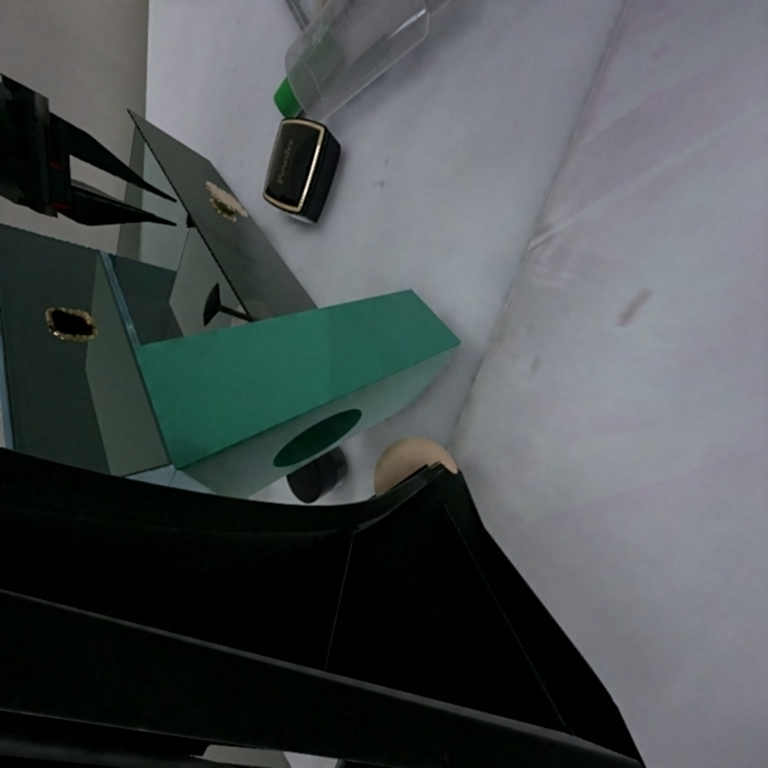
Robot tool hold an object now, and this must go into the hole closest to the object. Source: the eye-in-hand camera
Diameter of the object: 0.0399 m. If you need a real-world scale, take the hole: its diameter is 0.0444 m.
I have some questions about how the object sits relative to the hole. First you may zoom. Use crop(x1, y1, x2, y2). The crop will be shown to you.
crop(170, 310, 470, 610)
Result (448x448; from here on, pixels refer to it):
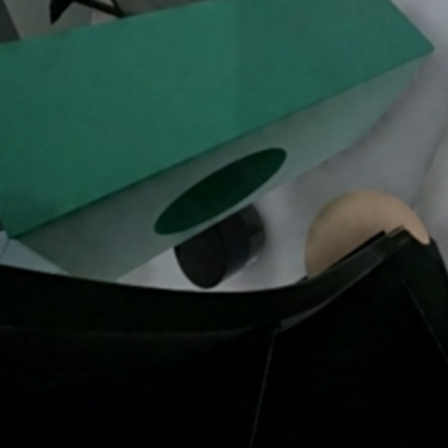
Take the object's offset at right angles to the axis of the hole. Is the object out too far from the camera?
Yes
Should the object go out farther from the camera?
No
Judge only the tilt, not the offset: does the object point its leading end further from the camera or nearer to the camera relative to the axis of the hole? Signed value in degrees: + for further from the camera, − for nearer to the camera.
-1
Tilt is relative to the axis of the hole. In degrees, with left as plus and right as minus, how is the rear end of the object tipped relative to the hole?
+2°
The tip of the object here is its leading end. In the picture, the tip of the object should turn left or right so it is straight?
left
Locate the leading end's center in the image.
(332, 199)
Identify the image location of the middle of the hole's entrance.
(226, 191)
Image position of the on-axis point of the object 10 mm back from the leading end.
(349, 226)
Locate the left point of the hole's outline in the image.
(160, 234)
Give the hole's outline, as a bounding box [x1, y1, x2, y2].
[153, 147, 286, 235]
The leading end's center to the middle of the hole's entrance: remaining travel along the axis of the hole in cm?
2.0 cm
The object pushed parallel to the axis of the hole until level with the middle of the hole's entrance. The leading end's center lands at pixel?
(299, 152)
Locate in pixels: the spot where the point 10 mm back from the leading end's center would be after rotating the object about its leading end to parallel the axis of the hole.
(350, 225)
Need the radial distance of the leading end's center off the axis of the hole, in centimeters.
2.8 cm
